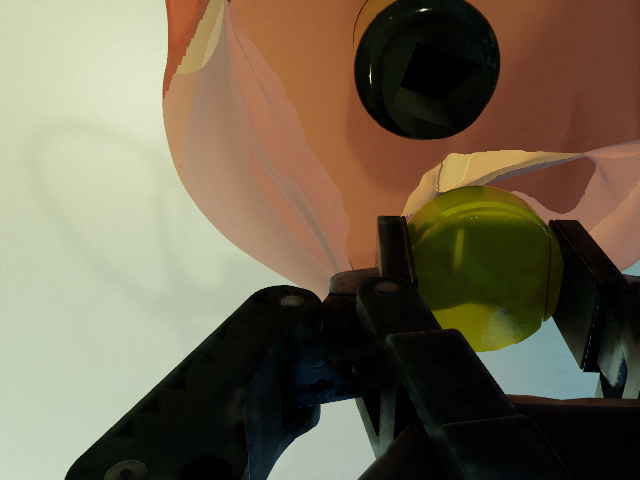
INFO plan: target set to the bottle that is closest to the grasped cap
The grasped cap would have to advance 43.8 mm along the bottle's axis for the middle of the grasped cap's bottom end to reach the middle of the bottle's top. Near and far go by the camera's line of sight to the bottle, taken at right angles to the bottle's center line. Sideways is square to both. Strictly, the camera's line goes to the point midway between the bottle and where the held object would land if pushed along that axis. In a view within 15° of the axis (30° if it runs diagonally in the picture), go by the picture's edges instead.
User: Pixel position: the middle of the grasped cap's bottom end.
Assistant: [471, 256]
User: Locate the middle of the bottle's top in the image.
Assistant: [436, 87]
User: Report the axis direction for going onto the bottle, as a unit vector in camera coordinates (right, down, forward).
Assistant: [0.04, -0.43, 0.90]
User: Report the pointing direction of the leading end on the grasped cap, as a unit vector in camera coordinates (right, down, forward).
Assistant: [0.03, -0.42, 0.91]
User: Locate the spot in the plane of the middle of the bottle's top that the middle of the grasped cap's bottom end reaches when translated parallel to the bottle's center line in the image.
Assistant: [448, 195]
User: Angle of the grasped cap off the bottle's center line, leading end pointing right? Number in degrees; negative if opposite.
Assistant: -1
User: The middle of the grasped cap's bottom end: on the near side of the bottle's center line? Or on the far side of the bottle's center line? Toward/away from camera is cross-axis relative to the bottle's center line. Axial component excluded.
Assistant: far side
